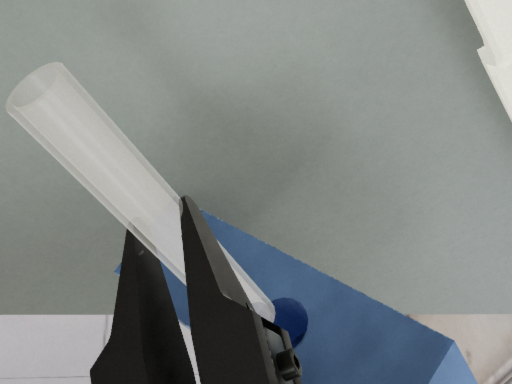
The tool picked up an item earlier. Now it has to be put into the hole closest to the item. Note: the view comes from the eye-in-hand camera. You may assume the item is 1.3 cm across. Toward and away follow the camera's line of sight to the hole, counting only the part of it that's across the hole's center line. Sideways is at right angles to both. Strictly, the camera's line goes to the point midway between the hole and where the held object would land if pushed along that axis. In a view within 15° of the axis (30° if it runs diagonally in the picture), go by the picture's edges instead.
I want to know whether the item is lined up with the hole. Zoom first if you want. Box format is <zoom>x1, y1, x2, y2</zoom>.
<zoom>190, 254, 320, 384</zoom>
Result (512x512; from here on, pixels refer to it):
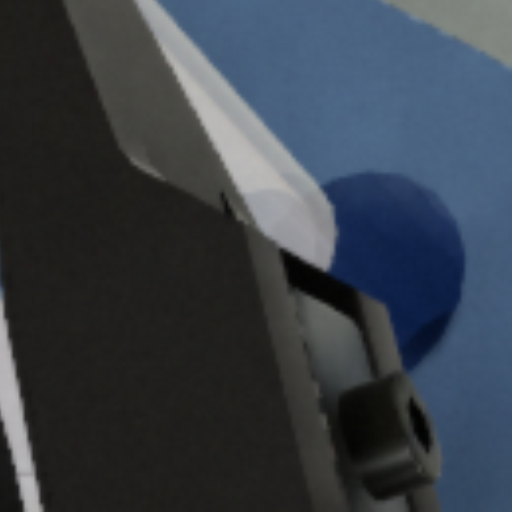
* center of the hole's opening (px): (353, 282)
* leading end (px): (252, 252)
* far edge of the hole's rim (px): (281, 214)
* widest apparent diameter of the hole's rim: 242 px
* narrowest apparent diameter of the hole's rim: 200 px
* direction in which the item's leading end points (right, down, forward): [0.44, 0.61, 0.66]
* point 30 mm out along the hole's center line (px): (161, 93)

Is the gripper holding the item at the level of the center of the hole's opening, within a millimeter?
no
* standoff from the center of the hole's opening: 11.6 mm
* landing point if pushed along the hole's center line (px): (322, 318)
